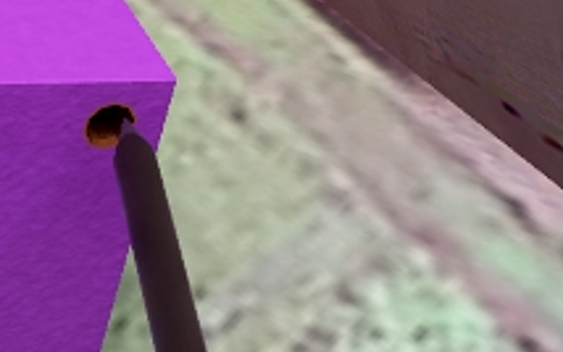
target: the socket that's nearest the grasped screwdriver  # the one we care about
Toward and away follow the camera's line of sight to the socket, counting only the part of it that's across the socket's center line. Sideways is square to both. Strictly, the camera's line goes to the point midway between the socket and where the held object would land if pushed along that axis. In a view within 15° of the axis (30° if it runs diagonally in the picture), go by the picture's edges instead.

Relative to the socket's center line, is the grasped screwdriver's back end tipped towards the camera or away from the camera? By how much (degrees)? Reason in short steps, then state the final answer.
Leading end at (124, 116)
30 mm back along its center line: (156, 253)
If it were straight, that would be at (208, 253)
The difference has a component of 21.9 px towards the camera
At about 5.33 px/mm, that's 21.9 / 5.33 = 4.1 mm
Its back end leans asin(4.1 / 30) = 8° that way, so its leading end points away from the camera
Final answer: Towards, 8°
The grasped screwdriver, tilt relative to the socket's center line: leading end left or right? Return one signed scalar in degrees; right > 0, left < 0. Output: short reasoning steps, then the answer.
Leading end at (124, 116)
30 mm back along its center line: (156, 253)
If it were straight, that would be at (208, 253)
The difference has a component of 43.7 px left
At about 7.95 px/mm, that's 43.7 / 7.95 = 5.5 mm
Its back end leans asin(5.5 / 30) = 11° that way, so its leading end points right
Final answer: 11
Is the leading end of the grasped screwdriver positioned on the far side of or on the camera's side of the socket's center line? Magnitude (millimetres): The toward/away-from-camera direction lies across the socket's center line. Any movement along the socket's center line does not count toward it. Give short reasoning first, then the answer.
Leading end at (124, 116), socket at (109, 125)
Gap along the axis ≈ 3.7 mm
Pushed straight in, it lands at (114, 100)
Its miss has a component of 18.8 px towards the camera
Scale that way ≈ 5.29 px/mm
Offset = 18.8 / 5.29 = 3.6 mm
Final answer: Camera's side, 3.6 mm
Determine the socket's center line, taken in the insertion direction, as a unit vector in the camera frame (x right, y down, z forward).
[-0.37, -0.68, 0.63]
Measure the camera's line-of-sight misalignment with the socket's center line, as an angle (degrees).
42°
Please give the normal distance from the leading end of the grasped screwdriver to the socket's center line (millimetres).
4.3 mm
